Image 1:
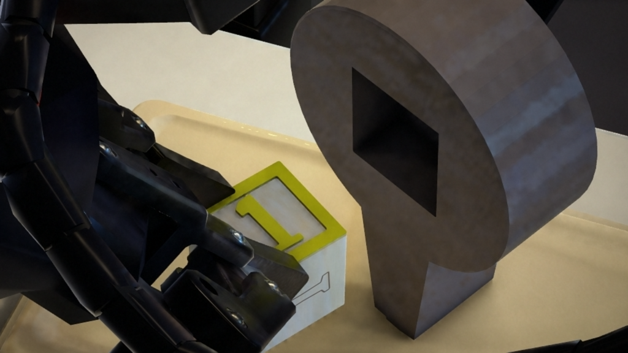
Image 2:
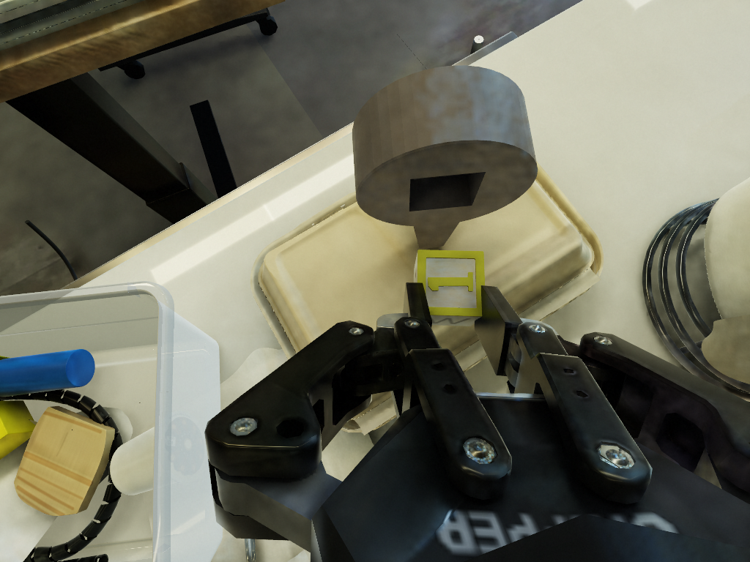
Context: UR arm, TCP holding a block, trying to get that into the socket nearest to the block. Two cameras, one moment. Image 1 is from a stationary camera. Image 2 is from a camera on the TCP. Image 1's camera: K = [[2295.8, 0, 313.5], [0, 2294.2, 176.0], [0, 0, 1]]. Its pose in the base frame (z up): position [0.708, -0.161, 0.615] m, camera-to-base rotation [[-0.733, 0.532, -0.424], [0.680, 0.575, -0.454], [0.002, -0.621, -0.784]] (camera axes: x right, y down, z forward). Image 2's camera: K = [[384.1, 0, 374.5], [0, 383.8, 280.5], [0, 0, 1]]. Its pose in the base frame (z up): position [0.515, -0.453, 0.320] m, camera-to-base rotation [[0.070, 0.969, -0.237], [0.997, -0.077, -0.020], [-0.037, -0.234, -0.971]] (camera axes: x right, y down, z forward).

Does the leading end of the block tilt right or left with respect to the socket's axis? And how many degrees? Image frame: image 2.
Right, 5.9 deg

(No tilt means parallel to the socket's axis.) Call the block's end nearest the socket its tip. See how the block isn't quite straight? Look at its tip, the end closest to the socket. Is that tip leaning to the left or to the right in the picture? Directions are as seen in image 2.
Right

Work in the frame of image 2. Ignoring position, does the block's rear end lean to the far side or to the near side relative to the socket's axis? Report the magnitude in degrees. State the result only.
Near side, 1.8 deg

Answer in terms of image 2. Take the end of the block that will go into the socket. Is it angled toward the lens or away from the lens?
Away from the lens

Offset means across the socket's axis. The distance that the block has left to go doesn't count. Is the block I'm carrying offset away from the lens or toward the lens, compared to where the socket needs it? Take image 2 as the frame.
It's offset away from the lens.

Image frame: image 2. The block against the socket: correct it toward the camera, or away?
toward the camera

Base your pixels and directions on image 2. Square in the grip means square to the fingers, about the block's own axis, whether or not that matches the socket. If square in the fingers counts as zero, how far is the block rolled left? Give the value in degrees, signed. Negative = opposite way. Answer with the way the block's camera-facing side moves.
3.2

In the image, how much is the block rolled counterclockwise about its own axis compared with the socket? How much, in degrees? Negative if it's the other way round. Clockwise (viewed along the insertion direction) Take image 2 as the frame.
-1.7

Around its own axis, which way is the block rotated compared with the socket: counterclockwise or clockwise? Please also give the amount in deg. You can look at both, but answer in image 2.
Clockwise, 1.7 deg
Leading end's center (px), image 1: (312, 232)
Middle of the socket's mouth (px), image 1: (394, 142)
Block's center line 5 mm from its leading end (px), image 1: (296, 241)
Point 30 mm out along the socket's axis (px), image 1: (309, 205)
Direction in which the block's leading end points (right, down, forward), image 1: [0.80, -0.46, 0.38]
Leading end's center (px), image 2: (445, 260)
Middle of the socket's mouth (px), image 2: (443, 193)
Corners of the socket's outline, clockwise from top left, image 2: (410, 179), (485, 171), (471, 205), (409, 211)
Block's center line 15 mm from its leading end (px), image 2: (446, 291)
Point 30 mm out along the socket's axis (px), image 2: (451, 255)
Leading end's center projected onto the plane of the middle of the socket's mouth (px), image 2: (439, 205)
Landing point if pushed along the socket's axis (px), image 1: (391, 174)
